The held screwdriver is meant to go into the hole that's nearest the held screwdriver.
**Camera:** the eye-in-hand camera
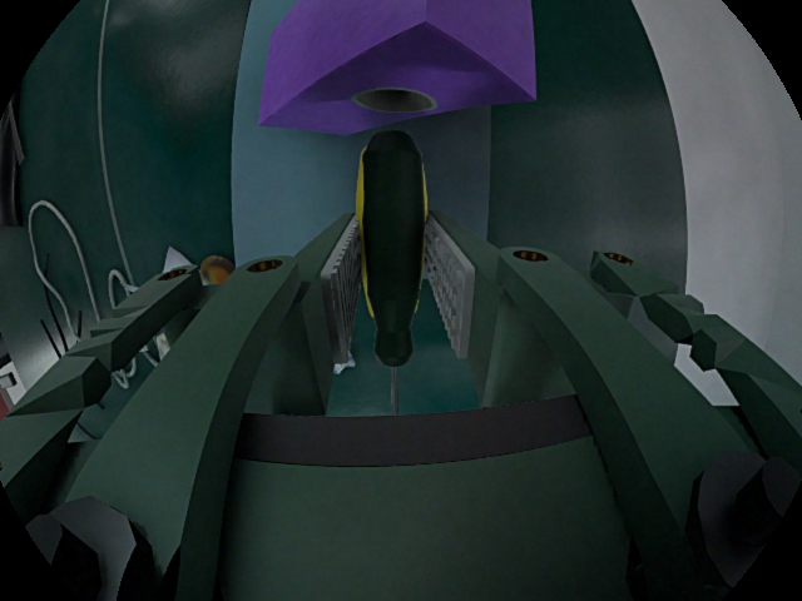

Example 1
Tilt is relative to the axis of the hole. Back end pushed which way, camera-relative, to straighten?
Away from the camera.
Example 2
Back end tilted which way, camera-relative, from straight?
Toward the camera.
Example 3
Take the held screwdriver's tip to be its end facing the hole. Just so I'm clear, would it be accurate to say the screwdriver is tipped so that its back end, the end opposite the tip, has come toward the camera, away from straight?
Yes
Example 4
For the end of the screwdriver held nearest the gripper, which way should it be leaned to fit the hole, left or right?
left
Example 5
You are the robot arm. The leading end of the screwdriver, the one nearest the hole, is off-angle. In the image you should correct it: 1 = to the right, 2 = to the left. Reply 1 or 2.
1
